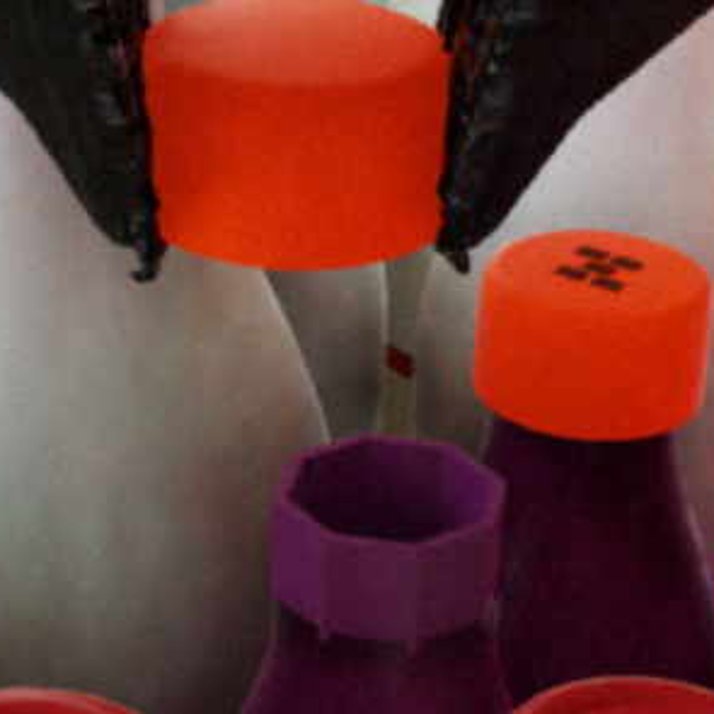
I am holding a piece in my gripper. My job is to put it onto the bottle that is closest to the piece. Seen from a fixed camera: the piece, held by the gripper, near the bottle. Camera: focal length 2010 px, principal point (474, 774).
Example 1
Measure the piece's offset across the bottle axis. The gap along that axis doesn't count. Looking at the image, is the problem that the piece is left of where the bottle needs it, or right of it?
It's left of it.

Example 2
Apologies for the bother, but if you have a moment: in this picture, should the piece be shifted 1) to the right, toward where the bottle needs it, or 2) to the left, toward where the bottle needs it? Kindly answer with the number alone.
1

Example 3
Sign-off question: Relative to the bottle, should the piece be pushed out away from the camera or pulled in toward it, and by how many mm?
In toward the camera, 1.4 mm

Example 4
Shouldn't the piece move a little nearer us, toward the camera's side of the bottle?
Yes
